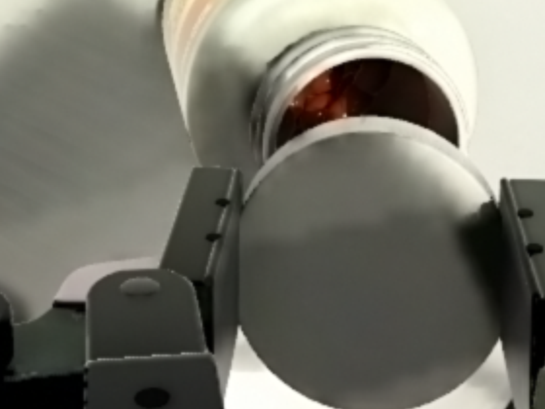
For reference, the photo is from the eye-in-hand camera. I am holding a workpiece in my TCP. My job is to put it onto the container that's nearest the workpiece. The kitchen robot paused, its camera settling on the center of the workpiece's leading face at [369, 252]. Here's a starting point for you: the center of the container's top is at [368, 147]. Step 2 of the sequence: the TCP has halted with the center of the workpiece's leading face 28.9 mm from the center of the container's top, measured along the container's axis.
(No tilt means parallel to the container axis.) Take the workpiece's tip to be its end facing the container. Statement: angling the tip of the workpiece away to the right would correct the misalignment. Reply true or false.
false

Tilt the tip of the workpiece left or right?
Left

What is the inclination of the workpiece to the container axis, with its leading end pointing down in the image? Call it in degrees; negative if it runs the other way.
9

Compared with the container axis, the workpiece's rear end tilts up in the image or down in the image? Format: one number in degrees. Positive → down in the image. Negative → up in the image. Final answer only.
-9

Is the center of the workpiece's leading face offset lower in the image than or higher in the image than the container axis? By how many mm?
lower, 5 mm

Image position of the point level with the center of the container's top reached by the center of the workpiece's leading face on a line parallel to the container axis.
[328, 180]

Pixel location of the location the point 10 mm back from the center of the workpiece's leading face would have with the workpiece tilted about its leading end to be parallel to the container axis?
[386, 282]
